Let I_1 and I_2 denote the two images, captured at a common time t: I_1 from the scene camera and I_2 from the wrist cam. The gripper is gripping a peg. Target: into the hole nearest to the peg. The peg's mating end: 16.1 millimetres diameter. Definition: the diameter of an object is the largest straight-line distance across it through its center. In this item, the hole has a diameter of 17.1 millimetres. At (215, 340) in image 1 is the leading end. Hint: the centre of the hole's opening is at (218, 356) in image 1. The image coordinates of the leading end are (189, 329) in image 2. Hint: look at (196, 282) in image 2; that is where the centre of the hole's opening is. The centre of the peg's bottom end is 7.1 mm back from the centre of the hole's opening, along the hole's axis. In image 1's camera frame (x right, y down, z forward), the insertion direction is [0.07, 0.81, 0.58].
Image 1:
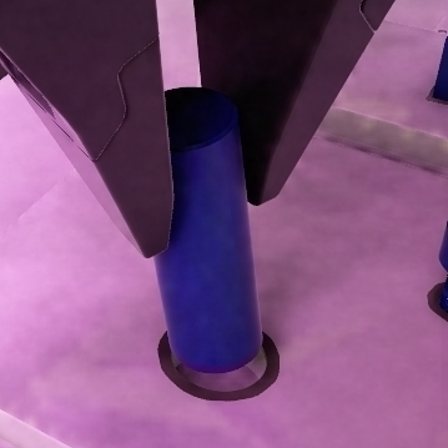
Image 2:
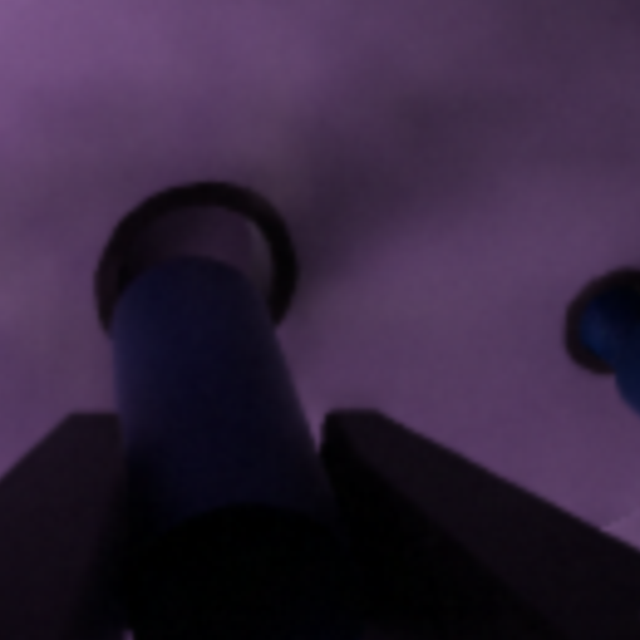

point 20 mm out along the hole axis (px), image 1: (226, 273)
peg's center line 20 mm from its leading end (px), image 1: (203, 258)
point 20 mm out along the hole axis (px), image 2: (252, 363)
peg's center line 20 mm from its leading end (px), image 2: (208, 417)
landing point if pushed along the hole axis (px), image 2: (172, 302)
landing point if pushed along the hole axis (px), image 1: (213, 368)
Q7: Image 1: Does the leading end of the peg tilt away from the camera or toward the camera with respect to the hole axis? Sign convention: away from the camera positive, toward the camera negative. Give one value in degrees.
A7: 4
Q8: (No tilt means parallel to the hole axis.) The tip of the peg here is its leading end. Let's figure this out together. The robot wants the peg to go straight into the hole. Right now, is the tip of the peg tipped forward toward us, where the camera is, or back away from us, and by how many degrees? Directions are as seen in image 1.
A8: Back away from us, 4 degrees.
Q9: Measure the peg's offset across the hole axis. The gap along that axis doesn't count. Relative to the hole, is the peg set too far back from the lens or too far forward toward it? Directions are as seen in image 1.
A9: Too far forward toward the lens, 3.2 mm.
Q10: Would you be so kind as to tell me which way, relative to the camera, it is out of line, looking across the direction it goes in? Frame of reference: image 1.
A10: Toward the camera
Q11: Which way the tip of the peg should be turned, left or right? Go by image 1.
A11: It should be turned to the left.
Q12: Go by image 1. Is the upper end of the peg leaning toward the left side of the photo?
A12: Yes
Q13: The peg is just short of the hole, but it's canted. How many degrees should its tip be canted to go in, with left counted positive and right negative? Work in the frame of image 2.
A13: +10°
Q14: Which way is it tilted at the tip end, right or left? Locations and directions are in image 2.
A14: right
